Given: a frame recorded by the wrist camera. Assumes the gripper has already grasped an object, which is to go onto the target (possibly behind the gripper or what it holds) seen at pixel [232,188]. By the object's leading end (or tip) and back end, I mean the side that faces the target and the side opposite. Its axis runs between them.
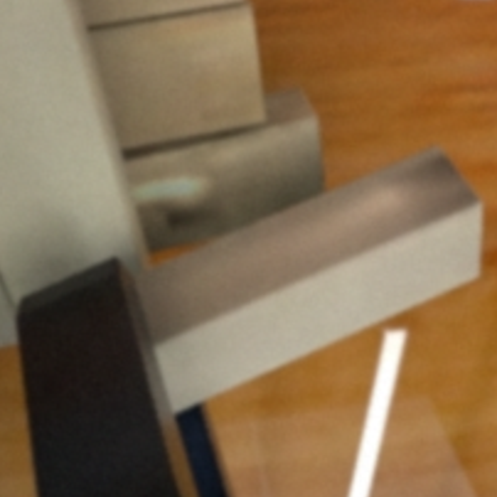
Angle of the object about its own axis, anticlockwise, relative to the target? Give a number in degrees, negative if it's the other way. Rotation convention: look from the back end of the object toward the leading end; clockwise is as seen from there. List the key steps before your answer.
Across its leading end, its midline runs from (64, 347) to (439, 183)
Matched to the target, that would run from (51, 333) to (438, 202)
So it's rolled about 9° anticlockwise
So: 9
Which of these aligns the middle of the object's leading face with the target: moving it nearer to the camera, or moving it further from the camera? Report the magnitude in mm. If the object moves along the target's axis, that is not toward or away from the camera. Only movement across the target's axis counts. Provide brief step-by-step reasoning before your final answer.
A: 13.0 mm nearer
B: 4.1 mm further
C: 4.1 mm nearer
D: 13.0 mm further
Leading end at (256, 263), target at (232, 188)
Gap along the axis ≈ 19.3 mm
Pushed straight on, it lands at (239, 203)
Its miss has a component of 15.8 px further from the camera
Scale that way ≈ 3.9 px/mm
Offset = 15.8 / 3.9 = 4.1 mm
So: C
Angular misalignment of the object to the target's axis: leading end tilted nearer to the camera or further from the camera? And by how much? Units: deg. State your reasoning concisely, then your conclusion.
If it were straight, the object would be seen about 42° from end-on
It's seen about 56° from end-on
Its back end leans 56 - 42 = 14° further from the camera, so its leading end points nearer to the camera
So: Nearer, 14°
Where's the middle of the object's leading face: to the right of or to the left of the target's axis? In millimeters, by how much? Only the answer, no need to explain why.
Right, 0.7 mm
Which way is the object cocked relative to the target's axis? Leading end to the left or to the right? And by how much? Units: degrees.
Left, 6°
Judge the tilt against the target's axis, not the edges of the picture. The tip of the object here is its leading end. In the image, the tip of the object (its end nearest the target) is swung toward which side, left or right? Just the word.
left
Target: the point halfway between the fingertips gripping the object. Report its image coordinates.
(122, 346)
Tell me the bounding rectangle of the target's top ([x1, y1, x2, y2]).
[119, 115, 330, 256]
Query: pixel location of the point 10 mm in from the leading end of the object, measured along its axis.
(274, 308)
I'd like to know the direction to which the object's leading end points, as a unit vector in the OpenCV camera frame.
[-0.34, -0.67, 0.66]
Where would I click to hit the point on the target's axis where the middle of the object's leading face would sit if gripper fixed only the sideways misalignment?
(248, 248)
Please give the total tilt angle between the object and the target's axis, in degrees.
14°
